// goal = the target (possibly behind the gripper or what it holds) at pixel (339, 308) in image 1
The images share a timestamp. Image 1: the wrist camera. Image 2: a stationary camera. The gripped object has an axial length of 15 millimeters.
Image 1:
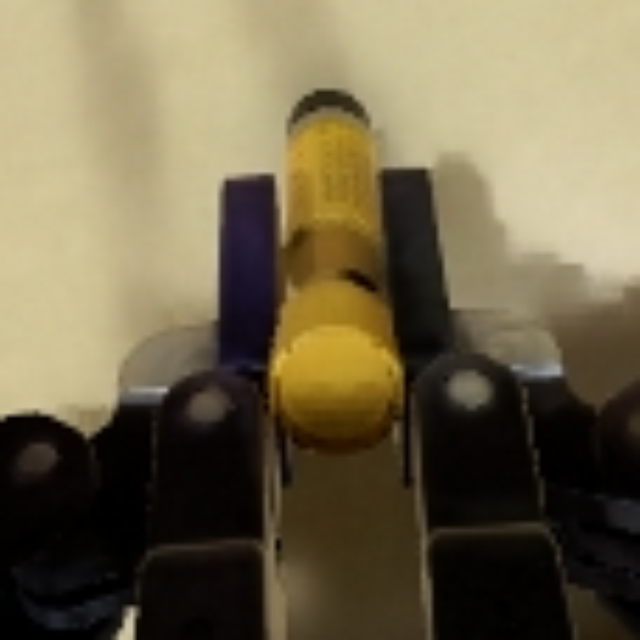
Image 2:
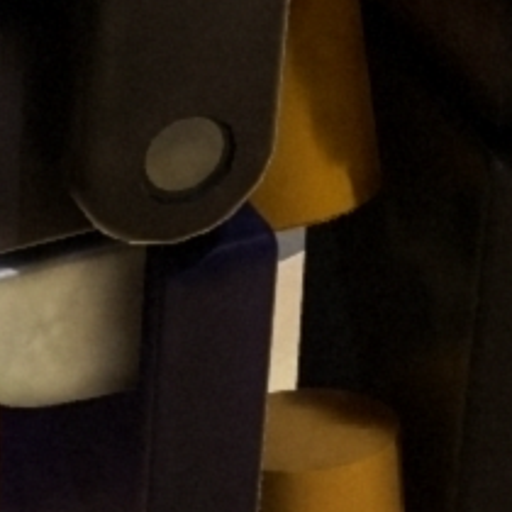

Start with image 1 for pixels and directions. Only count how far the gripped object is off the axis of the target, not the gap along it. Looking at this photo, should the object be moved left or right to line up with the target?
It should be moved right.

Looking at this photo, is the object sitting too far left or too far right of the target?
It's sitting too far left.

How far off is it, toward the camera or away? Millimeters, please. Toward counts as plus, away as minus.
+3.1 mm

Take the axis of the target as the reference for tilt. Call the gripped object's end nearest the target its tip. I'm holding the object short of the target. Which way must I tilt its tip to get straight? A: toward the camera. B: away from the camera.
A

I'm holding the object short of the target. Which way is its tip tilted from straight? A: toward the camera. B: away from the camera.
B

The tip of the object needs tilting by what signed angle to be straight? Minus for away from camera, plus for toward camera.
+9°
